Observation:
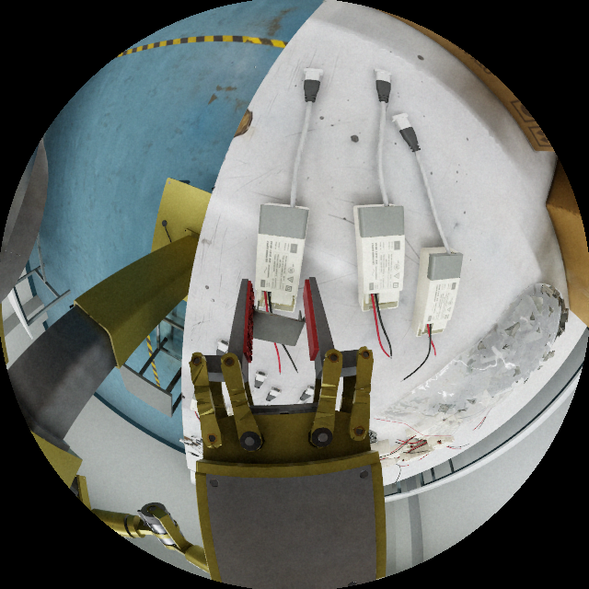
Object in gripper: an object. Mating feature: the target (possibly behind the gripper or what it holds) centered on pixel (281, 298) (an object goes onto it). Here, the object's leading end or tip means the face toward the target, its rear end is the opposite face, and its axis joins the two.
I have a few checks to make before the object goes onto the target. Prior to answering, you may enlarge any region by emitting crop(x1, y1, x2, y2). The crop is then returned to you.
crop(240, 270, 340, 370)
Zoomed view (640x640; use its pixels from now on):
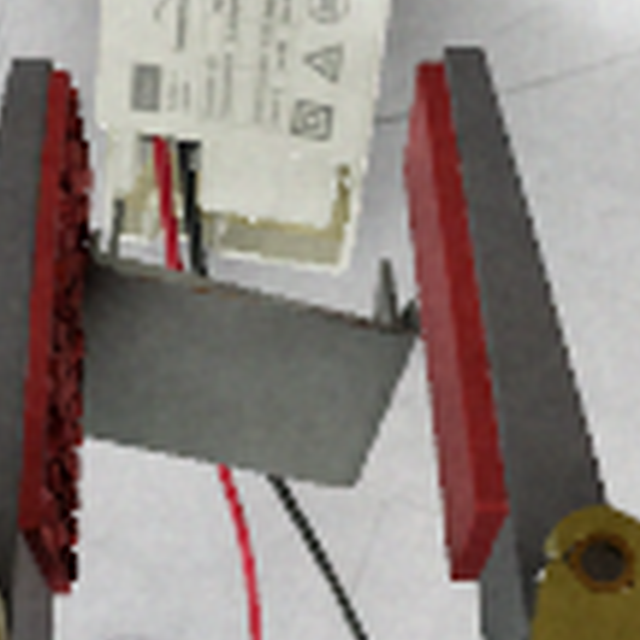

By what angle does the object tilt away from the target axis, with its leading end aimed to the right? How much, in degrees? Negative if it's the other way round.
-9

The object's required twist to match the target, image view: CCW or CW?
CCW

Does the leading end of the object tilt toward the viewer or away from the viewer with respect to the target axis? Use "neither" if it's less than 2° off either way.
Away

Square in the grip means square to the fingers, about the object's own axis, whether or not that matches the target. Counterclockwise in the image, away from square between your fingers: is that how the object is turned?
No

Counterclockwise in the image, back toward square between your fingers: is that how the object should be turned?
Yes

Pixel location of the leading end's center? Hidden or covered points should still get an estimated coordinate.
(233, 300)

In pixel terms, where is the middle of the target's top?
(267, 183)

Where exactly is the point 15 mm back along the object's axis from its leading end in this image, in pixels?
(234, 368)

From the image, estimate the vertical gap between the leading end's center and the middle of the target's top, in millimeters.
31 mm

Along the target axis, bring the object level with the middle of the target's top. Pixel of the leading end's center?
(268, 183)

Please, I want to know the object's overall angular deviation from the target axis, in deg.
10°
